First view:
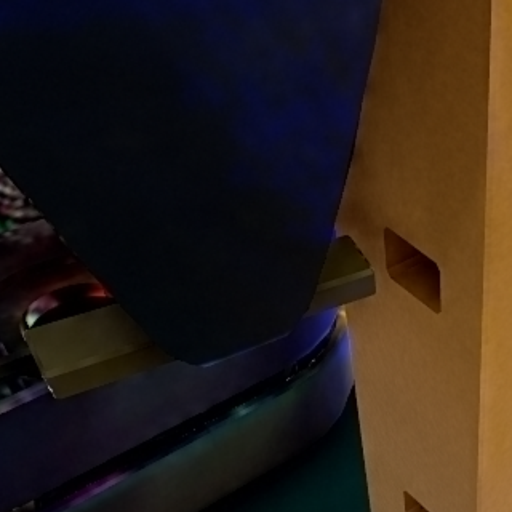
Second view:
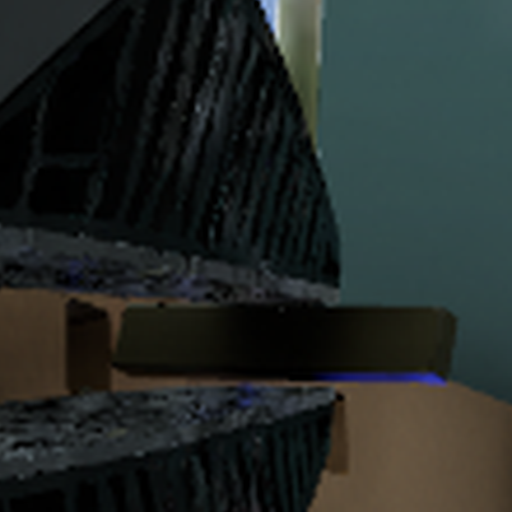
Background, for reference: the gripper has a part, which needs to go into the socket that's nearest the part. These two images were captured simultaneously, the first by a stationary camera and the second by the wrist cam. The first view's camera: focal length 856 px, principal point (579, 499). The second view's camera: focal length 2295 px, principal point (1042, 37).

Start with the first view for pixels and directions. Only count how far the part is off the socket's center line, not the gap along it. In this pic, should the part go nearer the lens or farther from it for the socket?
Farther
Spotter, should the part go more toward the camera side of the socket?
No
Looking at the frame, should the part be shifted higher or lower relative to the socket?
Lower
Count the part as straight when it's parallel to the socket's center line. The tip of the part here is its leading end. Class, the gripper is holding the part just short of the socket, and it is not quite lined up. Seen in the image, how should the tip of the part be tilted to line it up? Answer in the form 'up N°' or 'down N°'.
up 7°
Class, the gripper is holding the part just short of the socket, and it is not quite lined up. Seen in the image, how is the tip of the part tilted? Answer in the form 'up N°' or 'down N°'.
down 7°
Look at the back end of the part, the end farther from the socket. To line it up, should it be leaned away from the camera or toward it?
Toward it
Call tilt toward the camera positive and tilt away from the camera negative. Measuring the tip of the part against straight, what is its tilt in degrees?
+9°
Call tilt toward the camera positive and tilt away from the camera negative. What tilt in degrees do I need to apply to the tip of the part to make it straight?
-9°
